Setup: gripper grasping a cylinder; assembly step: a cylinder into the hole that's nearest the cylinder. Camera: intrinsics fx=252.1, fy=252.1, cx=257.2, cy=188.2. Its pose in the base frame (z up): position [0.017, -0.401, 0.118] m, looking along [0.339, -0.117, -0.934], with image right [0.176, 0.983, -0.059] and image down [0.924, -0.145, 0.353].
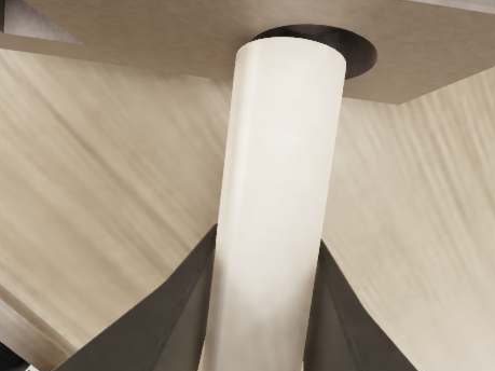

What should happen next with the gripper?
Move the cylinder 4.8 mm right and 1.6 mm towards the camera. Then slide it straight in.
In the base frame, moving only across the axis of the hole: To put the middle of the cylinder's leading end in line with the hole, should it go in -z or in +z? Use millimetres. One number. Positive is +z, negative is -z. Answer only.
1.9
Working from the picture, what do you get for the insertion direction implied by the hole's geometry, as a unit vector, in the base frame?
[-0.92, 0.28, -0.27]
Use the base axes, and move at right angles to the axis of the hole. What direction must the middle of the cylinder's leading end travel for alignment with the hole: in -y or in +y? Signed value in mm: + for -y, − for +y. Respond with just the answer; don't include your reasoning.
-4.7
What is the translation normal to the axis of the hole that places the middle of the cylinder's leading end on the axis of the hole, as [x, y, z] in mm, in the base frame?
[0.8, 4.7, 1.9]
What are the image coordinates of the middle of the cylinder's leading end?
(289, 64)
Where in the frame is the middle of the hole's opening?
(309, 60)
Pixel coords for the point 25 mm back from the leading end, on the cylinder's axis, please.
(278, 157)
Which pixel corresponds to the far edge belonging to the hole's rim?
(304, 81)
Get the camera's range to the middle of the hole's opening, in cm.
7.5 cm
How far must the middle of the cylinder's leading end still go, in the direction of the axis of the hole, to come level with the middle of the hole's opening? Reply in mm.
0.9 mm
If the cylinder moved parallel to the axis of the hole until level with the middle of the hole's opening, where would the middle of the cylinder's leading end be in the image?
(290, 61)
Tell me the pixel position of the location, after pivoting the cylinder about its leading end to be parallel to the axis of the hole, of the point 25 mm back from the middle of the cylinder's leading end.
(277, 157)
